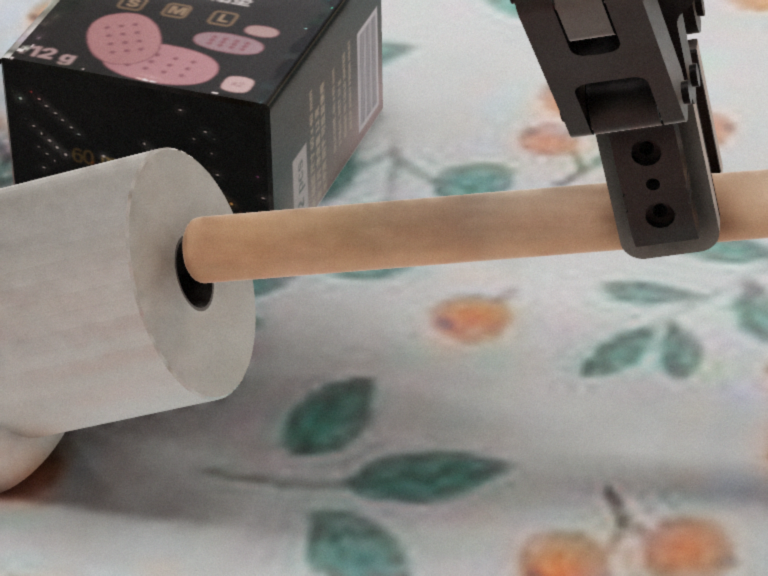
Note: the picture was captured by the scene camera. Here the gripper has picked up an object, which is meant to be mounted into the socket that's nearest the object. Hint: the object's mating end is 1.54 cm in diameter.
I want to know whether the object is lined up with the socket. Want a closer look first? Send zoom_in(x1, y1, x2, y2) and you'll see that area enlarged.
zoom_in(100, 70, 420, 390)
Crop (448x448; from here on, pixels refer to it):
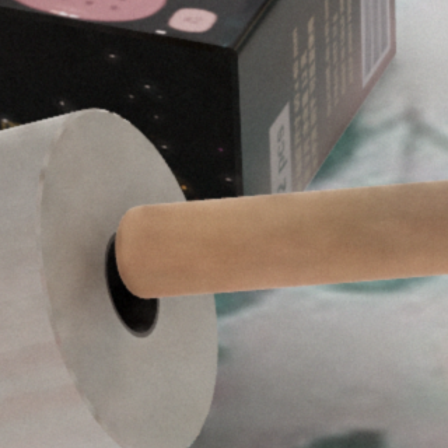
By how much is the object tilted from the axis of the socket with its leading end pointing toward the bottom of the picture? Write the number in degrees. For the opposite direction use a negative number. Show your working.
Leading end at (118, 254)
30 mm back along its center line: (294, 239)
If it were straight, that would be at (278, 216)
The difference has a component of 26.0 px toward the bottom of the picture
At about 6.13 px/mm, that's 26.0 / 6.13 = 4.2 mm
Its back end leans asin(4.2 / 30) = 8° that way, so its leading end points toward the top of the picture
Final answer: -8
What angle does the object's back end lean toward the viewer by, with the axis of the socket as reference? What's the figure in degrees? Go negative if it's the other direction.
-12
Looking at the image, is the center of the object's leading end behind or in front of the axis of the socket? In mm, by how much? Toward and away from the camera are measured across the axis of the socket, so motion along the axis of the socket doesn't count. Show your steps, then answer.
Leading end at (118, 254), socket at (132, 283)
Gap along the axis ≈ 3.4 mm
Pushed straight in, it lands at (100, 258)
Its miss has a component of 25.4 px toward the viewer
Scale that way ≈ 2.77 px/mm
Offset = 25.4 / 2.77 = 9.2 mm
Final answer: in front, 9.2 mm
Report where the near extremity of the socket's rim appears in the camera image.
(109, 289)
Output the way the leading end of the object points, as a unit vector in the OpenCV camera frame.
[-0.98, 0.08, 0.19]
